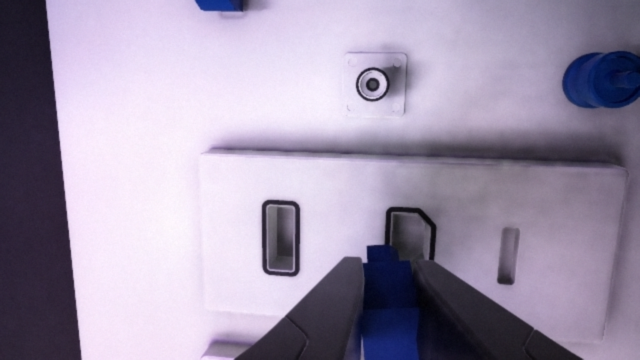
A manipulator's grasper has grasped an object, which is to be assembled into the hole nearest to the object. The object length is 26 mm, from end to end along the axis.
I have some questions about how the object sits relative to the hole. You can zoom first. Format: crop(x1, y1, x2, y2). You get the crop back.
crop(260, 120, 490, 350)
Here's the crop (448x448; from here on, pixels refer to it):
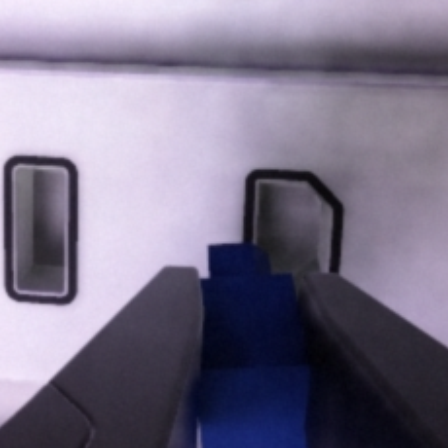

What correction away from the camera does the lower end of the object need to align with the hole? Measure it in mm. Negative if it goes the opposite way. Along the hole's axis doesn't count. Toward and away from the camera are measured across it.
-3.0

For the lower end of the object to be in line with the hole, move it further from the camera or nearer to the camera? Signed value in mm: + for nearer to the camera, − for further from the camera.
3.0

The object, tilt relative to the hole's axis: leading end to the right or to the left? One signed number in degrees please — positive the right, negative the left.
-3

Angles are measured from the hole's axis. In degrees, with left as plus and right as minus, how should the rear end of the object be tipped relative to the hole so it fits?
+3°

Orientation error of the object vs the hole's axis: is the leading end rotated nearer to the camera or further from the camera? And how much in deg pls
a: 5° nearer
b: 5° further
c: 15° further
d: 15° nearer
d

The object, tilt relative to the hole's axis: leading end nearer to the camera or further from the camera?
nearer

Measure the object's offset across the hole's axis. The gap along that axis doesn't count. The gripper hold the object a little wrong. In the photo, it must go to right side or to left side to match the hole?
Right side

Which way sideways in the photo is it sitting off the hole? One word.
left
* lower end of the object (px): (240, 293)
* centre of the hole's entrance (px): (291, 246)
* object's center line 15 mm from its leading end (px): (248, 370)
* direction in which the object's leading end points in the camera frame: [0.06, -0.44, 0.89]
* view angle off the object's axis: 38°
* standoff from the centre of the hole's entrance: 9.5 mm
